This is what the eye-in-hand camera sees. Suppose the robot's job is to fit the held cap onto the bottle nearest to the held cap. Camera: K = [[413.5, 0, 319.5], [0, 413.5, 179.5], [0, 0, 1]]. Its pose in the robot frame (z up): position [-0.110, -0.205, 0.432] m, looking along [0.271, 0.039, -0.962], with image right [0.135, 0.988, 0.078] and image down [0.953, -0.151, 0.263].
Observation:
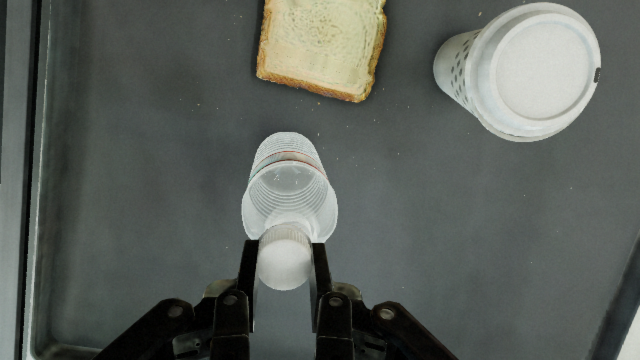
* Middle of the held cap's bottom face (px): x=284, y=249
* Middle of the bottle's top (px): x=291, y=241
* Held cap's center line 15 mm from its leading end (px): x=284, y=264
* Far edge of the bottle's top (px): x=291, y=260
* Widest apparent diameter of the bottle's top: 43 px
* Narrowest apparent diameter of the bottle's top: 39 px
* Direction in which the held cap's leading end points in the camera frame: [-0.09, -0.29, 0.95]
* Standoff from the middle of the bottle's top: 14.6 mm
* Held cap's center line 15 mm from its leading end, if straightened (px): x=283, y=263
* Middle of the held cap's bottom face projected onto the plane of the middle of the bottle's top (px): x=284, y=237

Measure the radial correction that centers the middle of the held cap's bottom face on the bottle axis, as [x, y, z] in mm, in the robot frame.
[2.5, 3.1, 0.0]

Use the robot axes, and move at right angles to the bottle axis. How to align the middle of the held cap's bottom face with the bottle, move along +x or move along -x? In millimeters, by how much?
+x, 2.5 mm

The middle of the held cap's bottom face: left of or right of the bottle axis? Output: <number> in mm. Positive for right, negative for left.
-3.5

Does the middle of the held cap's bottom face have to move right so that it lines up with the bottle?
Yes

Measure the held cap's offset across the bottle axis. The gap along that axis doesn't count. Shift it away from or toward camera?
Away

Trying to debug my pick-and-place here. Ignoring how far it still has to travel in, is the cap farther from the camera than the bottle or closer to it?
Closer

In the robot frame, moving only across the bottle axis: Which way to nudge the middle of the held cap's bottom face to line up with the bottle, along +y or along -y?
+y
